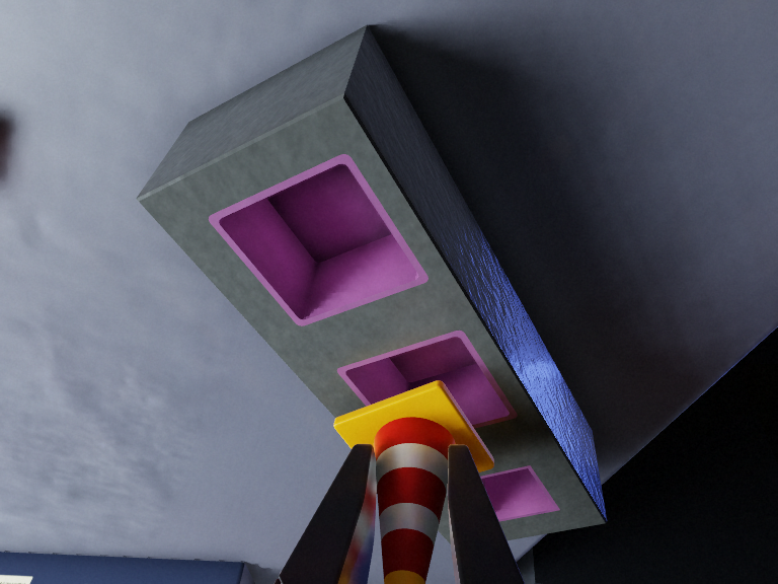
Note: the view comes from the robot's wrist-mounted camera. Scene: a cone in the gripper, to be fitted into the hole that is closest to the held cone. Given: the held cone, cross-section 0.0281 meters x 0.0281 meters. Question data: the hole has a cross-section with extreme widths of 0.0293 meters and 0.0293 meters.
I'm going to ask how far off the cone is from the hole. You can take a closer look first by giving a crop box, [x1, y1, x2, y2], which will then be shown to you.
[230, 194, 620, 584]
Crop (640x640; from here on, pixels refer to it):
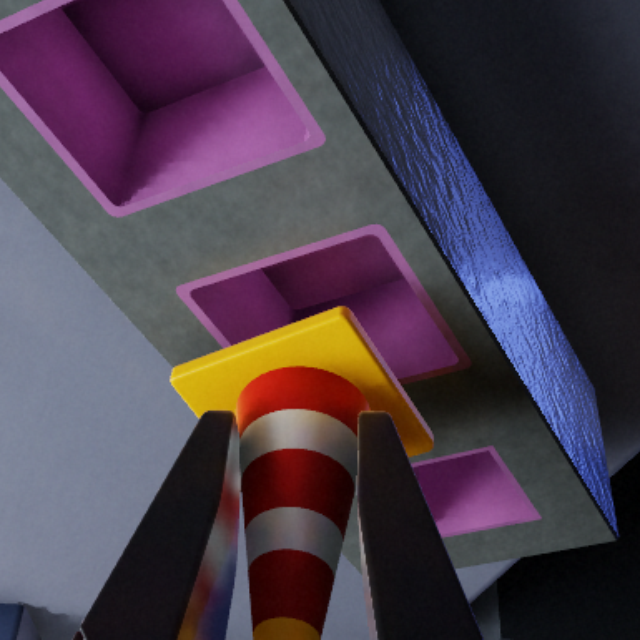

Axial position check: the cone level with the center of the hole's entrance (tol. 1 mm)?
no
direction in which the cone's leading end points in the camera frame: [0.09, -0.55, 0.83]
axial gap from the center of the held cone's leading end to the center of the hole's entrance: 8 mm
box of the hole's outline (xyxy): [186, 232, 461, 408]
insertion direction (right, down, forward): [0.09, -0.66, 0.75]
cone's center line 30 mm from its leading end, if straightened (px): (288, 605)

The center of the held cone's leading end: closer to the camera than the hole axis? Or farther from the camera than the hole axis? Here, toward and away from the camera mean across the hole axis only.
farther

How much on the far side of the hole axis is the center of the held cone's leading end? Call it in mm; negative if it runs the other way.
7

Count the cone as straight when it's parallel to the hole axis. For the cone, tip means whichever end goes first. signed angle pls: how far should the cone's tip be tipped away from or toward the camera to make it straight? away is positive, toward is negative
-8°
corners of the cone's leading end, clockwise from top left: (169, 367), (346, 301), (436, 436), (267, 489)
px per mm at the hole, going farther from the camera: 4.5
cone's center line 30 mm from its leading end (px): (290, 586)

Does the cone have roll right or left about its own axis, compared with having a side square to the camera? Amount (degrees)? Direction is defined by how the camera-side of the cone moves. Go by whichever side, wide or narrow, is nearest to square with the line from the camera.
left, 32°
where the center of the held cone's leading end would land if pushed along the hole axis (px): (307, 359)

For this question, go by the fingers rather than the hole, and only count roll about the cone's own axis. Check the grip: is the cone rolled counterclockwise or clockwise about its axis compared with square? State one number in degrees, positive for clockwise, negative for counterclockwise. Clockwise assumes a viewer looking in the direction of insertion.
-25
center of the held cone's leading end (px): (304, 402)

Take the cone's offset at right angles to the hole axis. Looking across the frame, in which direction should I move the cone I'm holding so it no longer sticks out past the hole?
To the right.

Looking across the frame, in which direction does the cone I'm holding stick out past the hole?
To the left.
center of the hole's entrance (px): (325, 327)

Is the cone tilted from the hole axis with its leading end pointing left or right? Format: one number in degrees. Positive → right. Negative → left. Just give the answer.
0
